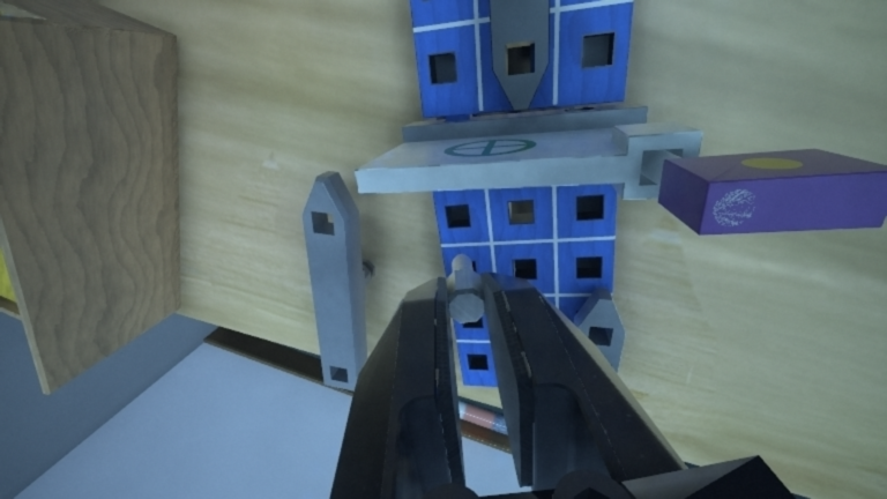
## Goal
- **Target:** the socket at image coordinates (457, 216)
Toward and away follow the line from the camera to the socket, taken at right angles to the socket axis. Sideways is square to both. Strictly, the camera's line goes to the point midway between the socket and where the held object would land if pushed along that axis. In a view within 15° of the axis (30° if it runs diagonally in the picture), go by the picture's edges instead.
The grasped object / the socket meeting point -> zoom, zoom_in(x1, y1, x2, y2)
zoom_in(370, 170, 520, 320)
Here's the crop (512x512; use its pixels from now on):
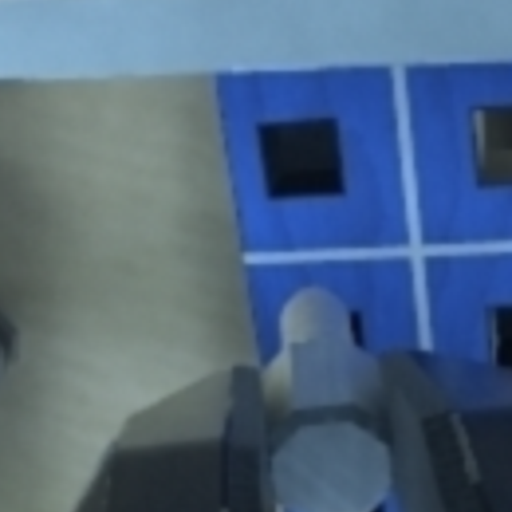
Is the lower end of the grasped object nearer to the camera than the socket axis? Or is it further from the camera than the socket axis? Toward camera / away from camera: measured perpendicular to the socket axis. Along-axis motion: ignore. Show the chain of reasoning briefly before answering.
Leading end at (313, 304), socket at (301, 159)
Gap along the axis ≈ 14.6 mm
Pushed straight in, it lands at (336, 244)
Its miss has a component of 62.8 px further from the camera
Scale that way ≈ 8.68 px/mm
Offset = 62.8 / 8.68 = 7.2 mm
Final answer: Further
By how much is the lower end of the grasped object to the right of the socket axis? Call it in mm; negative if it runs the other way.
7.0
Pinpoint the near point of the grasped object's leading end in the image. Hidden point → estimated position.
(323, 282)
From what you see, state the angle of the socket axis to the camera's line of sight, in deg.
23°
